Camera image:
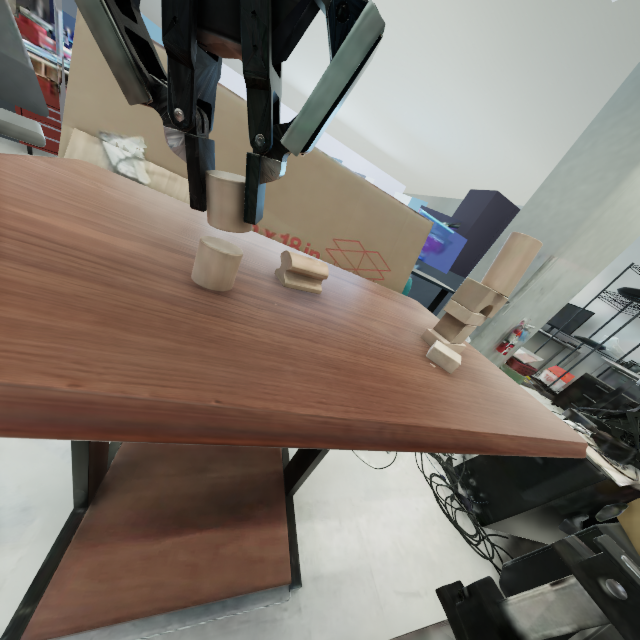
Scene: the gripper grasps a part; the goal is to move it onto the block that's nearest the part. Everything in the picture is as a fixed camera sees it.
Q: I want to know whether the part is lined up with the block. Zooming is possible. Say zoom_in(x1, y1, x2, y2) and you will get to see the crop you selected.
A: zoom_in(150, 130, 290, 270)
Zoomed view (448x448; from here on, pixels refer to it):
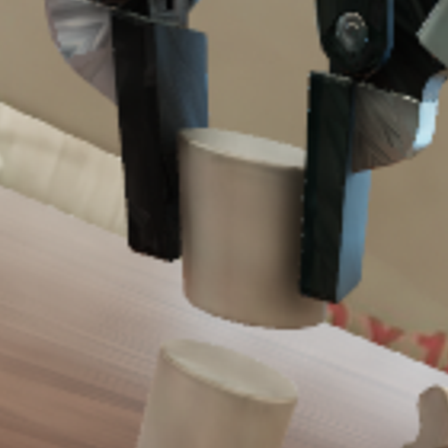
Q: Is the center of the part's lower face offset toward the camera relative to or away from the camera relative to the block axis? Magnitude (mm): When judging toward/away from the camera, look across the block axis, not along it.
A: Hard to tell from this view: probably between 1 mm toward and 10 mm away. I'd look again from closer, or from another side.
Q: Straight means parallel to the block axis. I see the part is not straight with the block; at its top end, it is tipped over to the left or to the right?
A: It is tipped to the left.
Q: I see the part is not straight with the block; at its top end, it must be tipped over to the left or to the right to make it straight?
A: It must be tipped to the right.
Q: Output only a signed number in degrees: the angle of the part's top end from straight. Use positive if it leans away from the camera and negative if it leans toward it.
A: -6
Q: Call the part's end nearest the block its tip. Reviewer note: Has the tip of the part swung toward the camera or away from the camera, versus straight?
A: The tip has swung 6° away from the camera.
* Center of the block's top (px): [233, 368]
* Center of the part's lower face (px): [257, 305]
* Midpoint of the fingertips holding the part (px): [253, 271]
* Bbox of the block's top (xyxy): [160, 337, 299, 399]
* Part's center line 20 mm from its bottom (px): [259, 204]
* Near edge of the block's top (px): [227, 388]
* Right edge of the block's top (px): [300, 392]
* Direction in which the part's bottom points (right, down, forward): [-0.24, 0.78, 0.58]
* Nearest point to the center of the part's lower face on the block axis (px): [249, 308]
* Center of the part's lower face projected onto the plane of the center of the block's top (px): [242, 364]
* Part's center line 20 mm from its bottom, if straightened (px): [283, 211]
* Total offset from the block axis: 5 mm
